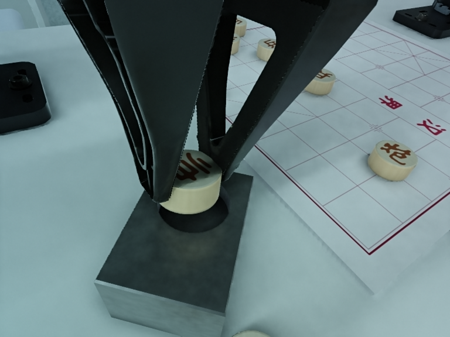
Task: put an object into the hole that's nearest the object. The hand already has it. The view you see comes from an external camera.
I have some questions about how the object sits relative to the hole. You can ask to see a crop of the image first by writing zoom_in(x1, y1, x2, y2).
zoom_in(120, 110, 270, 260)
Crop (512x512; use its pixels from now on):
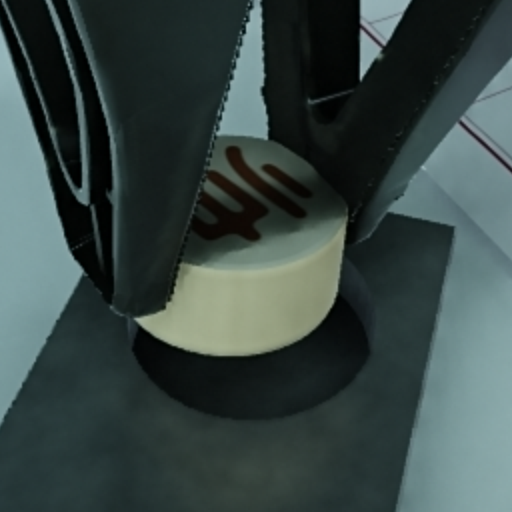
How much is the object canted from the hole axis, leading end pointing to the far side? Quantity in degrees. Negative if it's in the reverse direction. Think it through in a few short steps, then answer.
If it were straight, the object would be seen about 40° from end-on
It's seen about 49° from end-on
Its top leans 49 - 40 = 9° to the far side, so its leading end points to the near side
Answer: -9
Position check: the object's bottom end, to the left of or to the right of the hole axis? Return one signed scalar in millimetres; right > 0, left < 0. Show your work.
Leading end at [229, 283], hole at [253, 313]
Gap along the axis ≈ 5.1 mm
Pushed straight in, it lands at [229, 310]
Its miss has a component of 24.6 px left
Scale that way ≈ 8.54 px/mm
Offset = 24.6 / 8.54 = 2.9 mm
Answer: -2.9
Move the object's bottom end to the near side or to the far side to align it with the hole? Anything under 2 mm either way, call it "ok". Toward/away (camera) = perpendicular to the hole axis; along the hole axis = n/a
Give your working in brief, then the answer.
Leading end at [229, 283], hole at [253, 313]
Gap along the axis ≈ 5.1 mm
Pushed straight in, it lands at [229, 310]
Its miss has a component of 2.9 px to the far side
Scale that way ≈ 6.7 px/mm
Offset = 2.9 / 6.7 = 0.4 mm
Answer: ok
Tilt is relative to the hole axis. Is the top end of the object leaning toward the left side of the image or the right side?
Right side
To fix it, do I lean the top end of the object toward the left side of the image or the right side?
Left side
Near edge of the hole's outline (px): [253, 420]
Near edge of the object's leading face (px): [227, 361]
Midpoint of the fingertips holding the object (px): [227, 242]
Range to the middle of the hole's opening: 12.3 cm
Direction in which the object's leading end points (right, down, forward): [-0.11, 0.80, 0.59]
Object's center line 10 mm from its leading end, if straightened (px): [229, 223]
